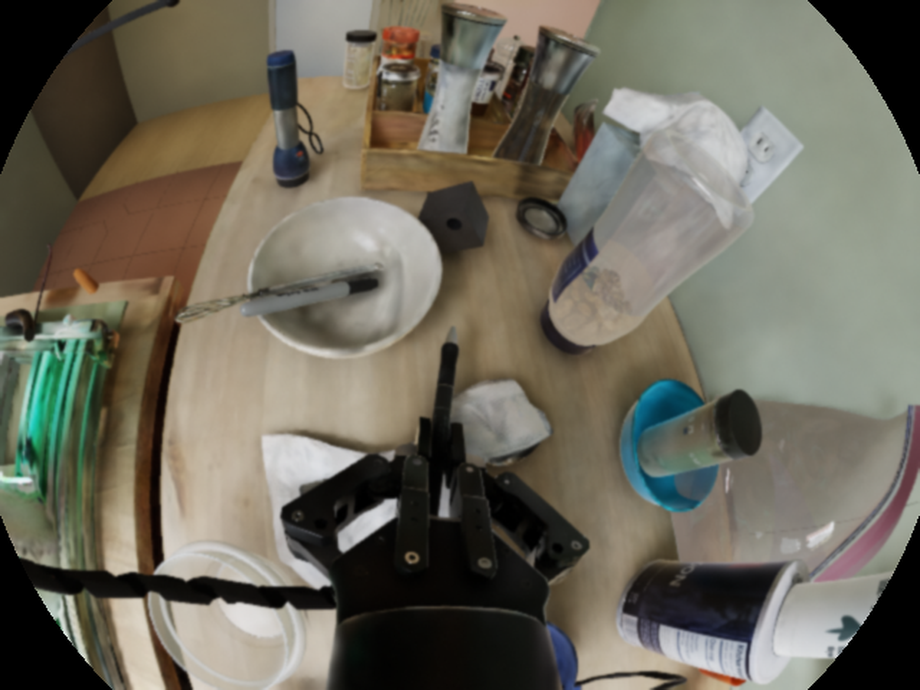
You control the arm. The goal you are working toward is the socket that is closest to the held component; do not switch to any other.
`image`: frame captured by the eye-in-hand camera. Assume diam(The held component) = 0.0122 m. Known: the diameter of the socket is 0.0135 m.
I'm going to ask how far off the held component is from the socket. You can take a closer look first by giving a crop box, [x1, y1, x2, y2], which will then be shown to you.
[380, 180, 640, 440]
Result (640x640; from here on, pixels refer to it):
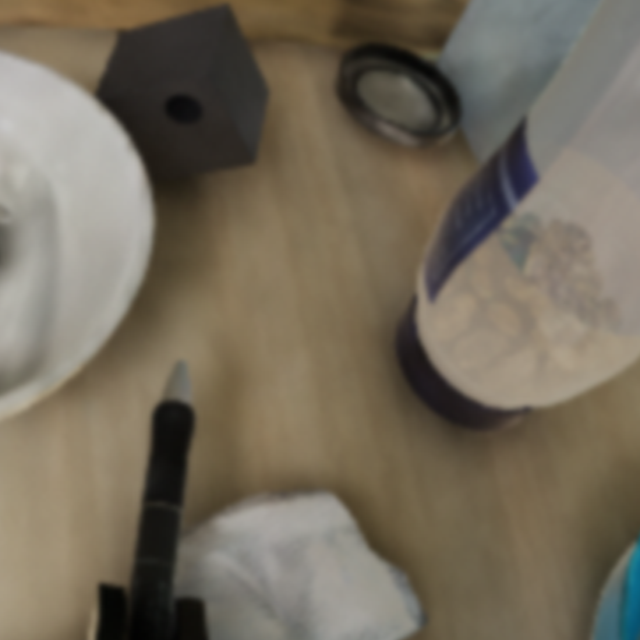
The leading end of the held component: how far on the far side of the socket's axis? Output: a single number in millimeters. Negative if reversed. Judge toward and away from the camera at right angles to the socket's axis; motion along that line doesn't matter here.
4.4
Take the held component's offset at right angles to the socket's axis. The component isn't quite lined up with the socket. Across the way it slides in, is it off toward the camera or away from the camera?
away
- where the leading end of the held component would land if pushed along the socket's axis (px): [233, 131]
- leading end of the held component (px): [181, 362]
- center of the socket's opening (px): [183, 109]
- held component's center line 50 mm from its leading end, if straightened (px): [145, 527]
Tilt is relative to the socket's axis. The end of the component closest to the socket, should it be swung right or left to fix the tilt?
It should be swung right.
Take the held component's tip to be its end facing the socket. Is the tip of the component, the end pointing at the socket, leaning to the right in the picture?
No
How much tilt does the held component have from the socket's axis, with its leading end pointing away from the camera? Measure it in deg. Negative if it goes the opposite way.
1
